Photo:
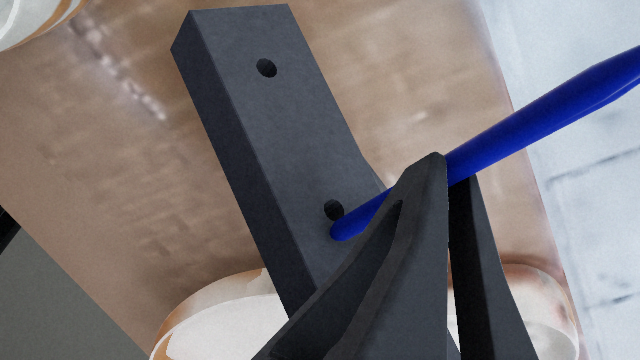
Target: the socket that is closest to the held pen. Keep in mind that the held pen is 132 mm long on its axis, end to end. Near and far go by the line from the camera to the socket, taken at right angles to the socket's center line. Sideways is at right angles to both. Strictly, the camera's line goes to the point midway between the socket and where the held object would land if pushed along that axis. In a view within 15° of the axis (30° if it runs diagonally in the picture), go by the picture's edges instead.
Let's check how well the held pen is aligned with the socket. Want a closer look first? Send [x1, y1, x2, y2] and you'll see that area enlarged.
[270, 170, 400, 300]
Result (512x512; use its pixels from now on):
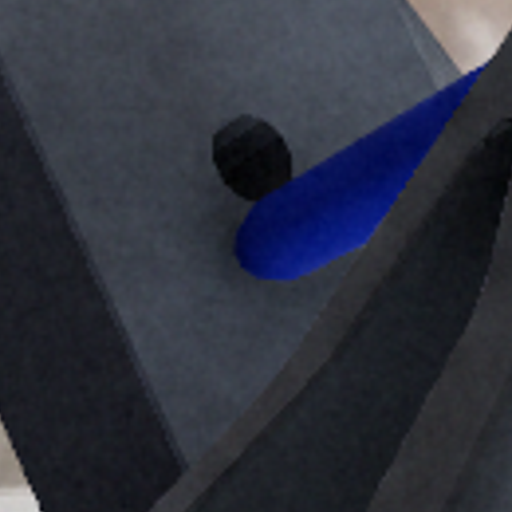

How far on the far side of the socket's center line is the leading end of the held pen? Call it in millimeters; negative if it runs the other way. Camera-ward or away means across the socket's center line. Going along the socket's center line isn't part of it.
-5.4

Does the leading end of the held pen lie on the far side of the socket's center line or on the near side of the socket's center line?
Near side

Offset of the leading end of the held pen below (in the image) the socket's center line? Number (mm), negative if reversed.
7.5

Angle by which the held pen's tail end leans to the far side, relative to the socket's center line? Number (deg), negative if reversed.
-6

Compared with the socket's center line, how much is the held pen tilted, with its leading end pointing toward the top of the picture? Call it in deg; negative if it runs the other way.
1
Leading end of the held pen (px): (262, 248)
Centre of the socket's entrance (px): (252, 158)
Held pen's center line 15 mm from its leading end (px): (341, 204)
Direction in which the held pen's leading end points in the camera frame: [-0.42, 0.33, 0.84]

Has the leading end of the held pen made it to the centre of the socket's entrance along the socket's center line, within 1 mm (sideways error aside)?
Yes
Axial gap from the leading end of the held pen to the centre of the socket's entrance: 1.0 mm
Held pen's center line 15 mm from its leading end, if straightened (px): (351, 195)
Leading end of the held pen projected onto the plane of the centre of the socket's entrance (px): (257, 251)
